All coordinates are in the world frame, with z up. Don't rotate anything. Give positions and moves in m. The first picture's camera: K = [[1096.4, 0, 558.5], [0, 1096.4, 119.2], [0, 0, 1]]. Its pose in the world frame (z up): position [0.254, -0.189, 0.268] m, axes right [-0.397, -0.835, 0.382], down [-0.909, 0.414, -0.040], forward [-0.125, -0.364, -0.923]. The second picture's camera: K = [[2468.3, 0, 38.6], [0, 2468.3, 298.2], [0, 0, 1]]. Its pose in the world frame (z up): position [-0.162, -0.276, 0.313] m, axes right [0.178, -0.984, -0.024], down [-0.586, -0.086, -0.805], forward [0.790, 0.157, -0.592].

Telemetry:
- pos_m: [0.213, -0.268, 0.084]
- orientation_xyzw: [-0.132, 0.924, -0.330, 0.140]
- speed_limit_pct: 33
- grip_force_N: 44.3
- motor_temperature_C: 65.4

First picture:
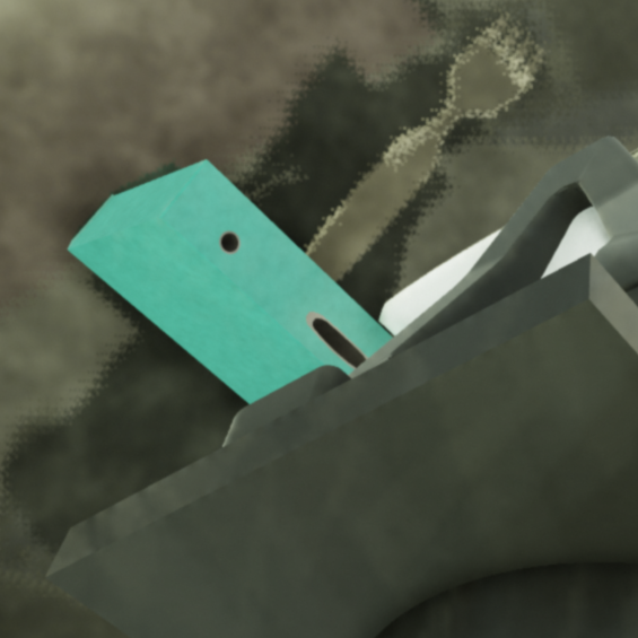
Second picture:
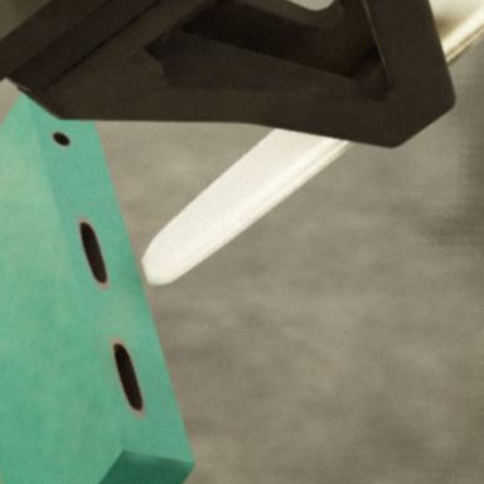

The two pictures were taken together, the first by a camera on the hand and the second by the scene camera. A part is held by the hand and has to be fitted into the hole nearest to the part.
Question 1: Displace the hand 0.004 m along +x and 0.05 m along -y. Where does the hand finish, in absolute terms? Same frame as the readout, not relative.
[0.217, -0.318, 0.084]

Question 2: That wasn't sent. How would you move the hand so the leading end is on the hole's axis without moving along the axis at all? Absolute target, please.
[0.215, -0.259, 0.089]
